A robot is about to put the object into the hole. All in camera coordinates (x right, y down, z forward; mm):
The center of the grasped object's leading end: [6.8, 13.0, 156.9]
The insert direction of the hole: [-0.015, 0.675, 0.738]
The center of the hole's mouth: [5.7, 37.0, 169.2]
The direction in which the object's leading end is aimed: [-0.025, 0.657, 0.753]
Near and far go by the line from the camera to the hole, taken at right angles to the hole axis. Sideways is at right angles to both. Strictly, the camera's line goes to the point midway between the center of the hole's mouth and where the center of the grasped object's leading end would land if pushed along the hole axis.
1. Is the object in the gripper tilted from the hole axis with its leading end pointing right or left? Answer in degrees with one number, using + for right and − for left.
-1
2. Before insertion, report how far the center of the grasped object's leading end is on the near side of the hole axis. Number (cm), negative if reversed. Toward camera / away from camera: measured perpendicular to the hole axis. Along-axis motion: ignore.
-0.94
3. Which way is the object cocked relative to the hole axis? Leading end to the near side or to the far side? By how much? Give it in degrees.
1 deg to the far side
